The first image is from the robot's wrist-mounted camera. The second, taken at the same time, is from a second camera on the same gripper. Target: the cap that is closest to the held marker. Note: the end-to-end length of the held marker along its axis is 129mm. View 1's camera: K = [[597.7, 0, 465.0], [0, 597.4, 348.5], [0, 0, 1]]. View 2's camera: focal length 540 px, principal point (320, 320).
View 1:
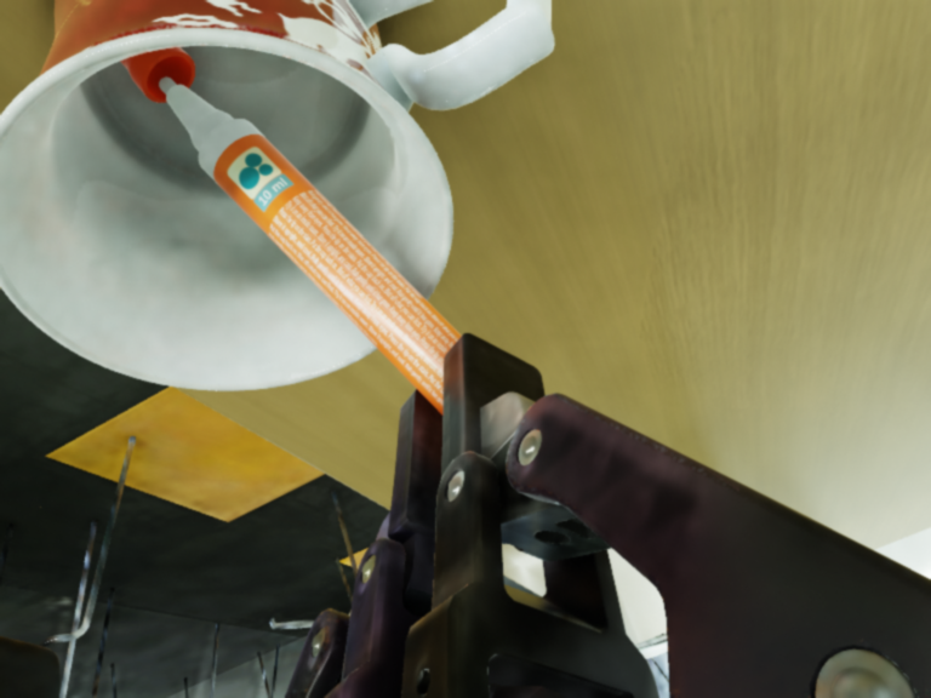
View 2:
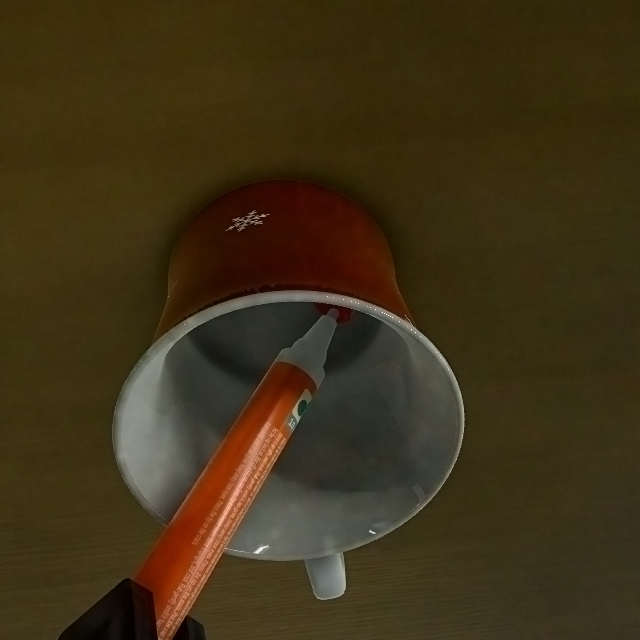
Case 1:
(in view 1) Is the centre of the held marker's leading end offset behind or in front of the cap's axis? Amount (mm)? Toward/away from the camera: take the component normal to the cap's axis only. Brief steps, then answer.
View 1: leading end at (163, 81), cap at (169, 78)
View 2: leading end at (335, 310), cap at (331, 308)
Let g be the gap along the axis, d the offset away from view 1's camera, and s the offset to the right in view 1
s ≈ -1.7 mm
In view 1 it looks -0.4 mm out along the axis: 0.78 g + 0.62 d = -0.4
In view 2 it looks 1.7 mm across the axis (right is positive): -0.92 d + 0.39 s = 1.7
Solving: g = 1.5 mm, d = -2.6 mm
Answer: 2.6 mm in front
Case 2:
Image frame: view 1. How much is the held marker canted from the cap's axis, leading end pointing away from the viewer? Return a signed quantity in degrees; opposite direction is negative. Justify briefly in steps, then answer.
If it were straight, the held marker would be seen about 51° from end-on
It's seen about 49° from end-on
Its back end leans 51 - 49 = 2° toward the viewer, so its leading end points away from the viewer
Answer: 2
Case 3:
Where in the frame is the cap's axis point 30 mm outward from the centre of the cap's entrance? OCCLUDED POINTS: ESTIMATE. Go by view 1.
(247, 157)
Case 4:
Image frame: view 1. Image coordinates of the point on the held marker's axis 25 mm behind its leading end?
(228, 147)
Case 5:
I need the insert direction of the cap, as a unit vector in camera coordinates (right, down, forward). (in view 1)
[-0.70, -0.71, 0.08]
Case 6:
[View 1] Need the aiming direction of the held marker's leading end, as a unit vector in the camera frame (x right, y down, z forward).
[-0.70, -0.70, 0.12]
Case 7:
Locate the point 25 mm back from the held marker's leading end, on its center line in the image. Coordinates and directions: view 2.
(301, 365)
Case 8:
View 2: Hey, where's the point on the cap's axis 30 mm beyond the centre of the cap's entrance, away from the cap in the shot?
(288, 372)
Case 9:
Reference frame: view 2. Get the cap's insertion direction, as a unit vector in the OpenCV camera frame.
[0.48, -0.71, 0.52]
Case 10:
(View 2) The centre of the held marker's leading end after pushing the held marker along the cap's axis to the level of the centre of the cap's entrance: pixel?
(337, 307)
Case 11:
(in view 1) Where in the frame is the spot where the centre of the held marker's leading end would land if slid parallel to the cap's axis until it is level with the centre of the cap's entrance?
(159, 77)
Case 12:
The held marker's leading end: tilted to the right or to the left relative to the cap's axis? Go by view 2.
left
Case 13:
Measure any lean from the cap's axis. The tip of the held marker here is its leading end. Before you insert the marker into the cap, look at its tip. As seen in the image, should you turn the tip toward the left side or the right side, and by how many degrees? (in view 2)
The right side, 2 degrees
